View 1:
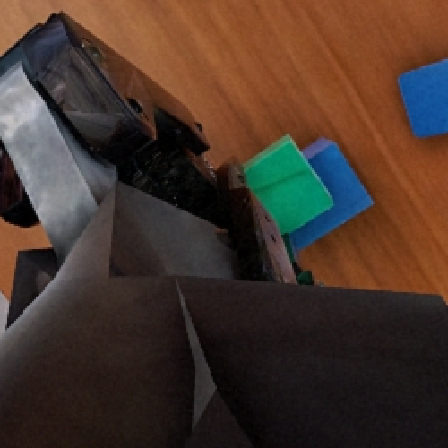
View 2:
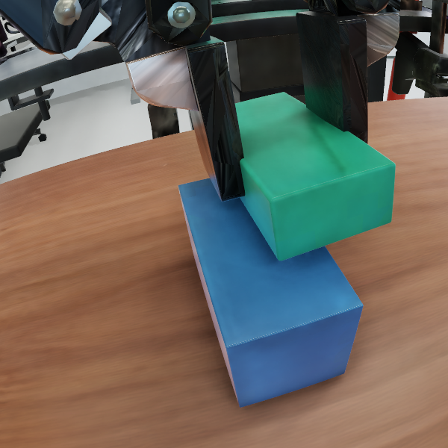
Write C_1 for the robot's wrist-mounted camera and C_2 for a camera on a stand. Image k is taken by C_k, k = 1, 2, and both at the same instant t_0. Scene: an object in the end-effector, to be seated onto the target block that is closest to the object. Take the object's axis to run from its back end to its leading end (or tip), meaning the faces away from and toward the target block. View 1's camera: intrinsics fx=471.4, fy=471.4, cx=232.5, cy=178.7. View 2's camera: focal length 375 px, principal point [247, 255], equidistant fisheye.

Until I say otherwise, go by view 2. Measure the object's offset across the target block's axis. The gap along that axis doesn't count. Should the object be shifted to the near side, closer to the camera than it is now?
Yes
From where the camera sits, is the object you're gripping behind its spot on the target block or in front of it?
Behind
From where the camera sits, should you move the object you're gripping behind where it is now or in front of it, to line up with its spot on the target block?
In front
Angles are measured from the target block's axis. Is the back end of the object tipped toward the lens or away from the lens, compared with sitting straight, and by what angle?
Away from the lens, 3°
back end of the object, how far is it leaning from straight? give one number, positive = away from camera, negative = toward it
+3°
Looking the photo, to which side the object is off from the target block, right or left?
Right
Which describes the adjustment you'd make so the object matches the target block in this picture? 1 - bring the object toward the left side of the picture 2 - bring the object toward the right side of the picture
1
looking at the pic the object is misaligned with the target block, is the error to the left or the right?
to the right
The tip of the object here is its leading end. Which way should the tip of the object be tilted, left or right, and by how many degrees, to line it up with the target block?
Left, 5 degrees
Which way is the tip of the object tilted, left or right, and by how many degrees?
Right, 5 degrees
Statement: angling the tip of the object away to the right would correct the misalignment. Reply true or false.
false
